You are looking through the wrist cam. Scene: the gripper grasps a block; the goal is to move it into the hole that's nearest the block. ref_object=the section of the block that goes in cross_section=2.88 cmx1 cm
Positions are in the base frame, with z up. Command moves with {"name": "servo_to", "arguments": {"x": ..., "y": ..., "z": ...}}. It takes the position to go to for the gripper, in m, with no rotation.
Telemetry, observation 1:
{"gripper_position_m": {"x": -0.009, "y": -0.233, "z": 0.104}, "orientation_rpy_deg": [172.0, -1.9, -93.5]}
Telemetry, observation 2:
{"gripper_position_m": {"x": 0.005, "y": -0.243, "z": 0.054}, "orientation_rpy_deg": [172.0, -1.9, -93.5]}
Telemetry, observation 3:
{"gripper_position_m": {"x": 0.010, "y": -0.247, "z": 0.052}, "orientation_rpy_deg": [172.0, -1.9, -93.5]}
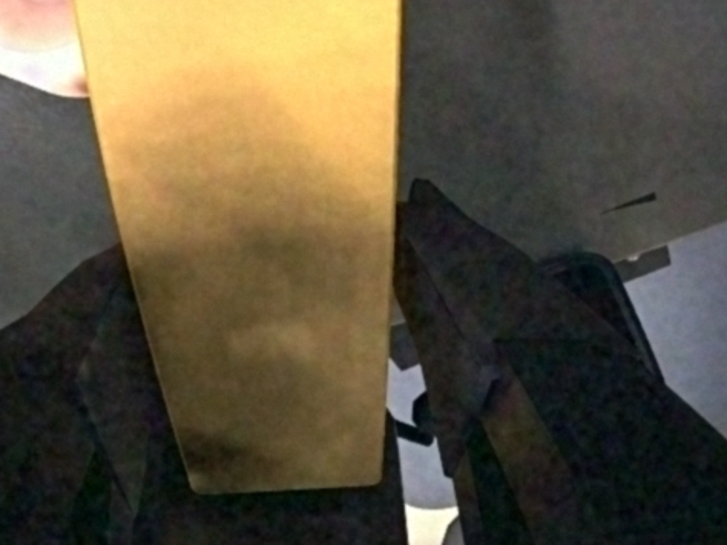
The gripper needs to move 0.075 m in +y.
{"name": "servo_to", "arguments": {"x": 0.010, "y": -0.172, "z": 0.052}}
